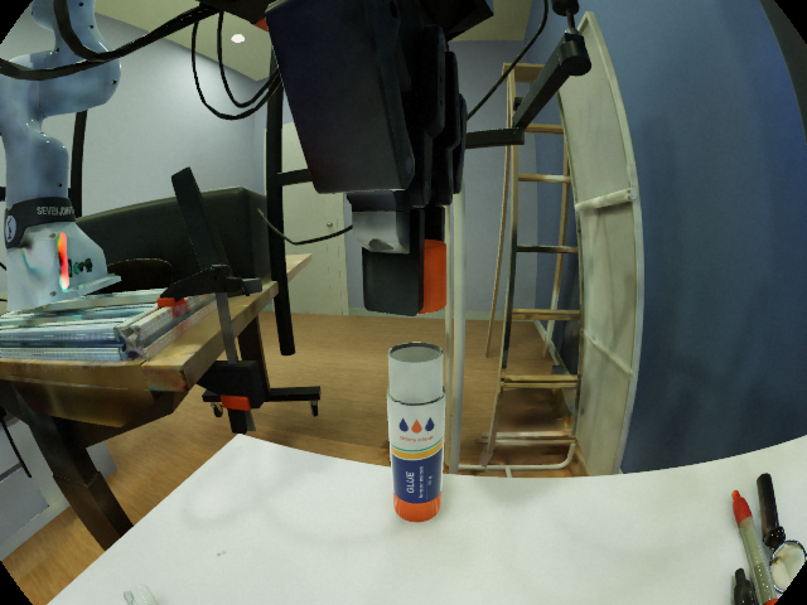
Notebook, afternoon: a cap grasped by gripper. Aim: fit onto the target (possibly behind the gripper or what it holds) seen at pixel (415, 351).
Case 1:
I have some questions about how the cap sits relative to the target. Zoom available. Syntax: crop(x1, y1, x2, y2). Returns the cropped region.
crop(350, 250, 480, 380)
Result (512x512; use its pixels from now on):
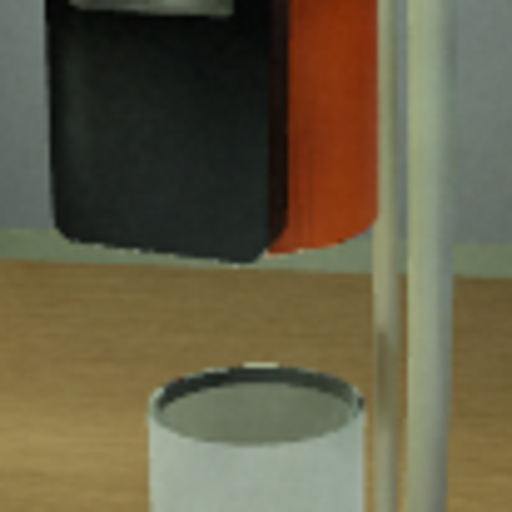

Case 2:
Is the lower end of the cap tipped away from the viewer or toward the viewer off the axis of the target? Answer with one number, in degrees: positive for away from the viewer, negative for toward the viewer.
5

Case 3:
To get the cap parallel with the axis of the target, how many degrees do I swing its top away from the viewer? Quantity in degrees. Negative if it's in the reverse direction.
5

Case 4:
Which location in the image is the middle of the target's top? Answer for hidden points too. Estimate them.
[256, 402]

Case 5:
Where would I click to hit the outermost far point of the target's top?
[255, 364]

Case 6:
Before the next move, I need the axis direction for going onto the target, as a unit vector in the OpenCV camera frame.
[0.03, 0.97, 0.23]

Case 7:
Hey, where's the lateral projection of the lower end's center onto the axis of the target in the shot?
[252, 212]

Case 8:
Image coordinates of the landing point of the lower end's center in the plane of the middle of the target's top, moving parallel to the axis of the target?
[253, 402]
